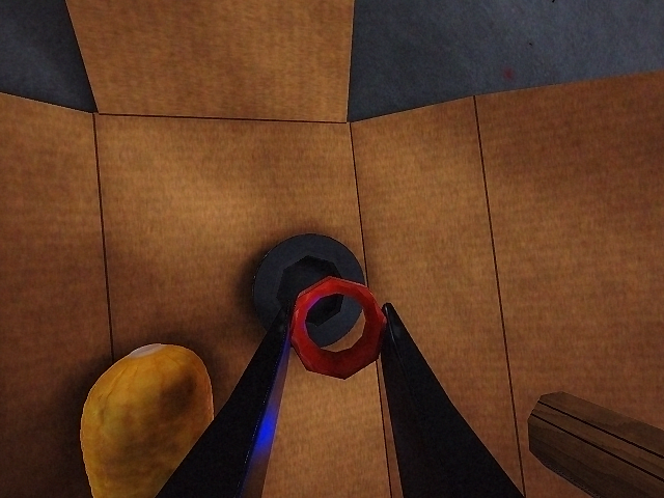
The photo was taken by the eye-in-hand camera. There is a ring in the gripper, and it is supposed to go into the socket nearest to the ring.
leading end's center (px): (334, 319)
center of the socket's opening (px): (312, 291)
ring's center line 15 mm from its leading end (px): (337, 328)
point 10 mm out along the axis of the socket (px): (317, 292)
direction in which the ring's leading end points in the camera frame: [-0.06, 0.04, 1.00]
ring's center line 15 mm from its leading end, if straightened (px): (347, 327)
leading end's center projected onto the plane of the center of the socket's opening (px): (316, 308)
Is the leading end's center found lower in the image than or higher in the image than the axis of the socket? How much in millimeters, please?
lower, 8.6 mm
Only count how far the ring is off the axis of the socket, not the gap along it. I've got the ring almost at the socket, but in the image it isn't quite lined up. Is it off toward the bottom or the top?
bottom
